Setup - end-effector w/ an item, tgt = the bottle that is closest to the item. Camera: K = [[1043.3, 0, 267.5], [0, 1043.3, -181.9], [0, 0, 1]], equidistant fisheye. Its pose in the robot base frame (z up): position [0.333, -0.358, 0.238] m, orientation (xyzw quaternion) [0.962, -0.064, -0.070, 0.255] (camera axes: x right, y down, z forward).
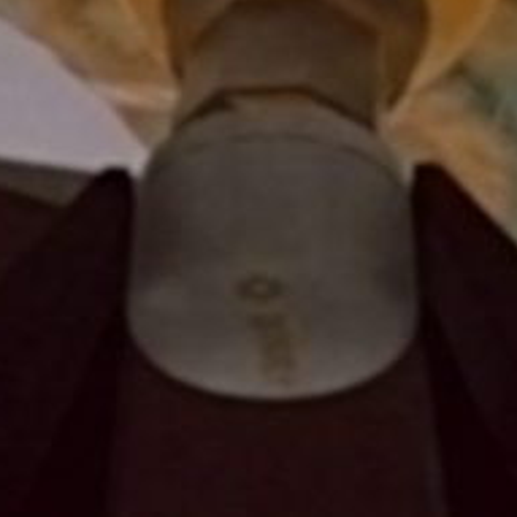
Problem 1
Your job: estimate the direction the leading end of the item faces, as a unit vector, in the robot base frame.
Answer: [-0.09, 0.03, -1.00]
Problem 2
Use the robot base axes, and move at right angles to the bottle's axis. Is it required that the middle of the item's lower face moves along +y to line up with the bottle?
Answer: Yes
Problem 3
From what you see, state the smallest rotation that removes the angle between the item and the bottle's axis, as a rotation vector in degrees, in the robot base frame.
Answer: [-2, -5, 0]
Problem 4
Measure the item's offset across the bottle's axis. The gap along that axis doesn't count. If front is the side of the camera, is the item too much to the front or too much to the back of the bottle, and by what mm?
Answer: Too much to the back, 1.7 mm.
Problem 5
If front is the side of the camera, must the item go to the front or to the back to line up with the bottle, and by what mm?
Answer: To the front, 1.7 mm.
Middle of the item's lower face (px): (273, 195)
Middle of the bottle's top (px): (277, 158)
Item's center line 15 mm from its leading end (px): (272, 304)
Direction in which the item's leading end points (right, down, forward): [0.01, -0.52, 0.86]
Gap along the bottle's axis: 4.4 mm
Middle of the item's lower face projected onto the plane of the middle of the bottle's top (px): (277, 167)
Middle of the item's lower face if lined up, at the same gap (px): (274, 186)
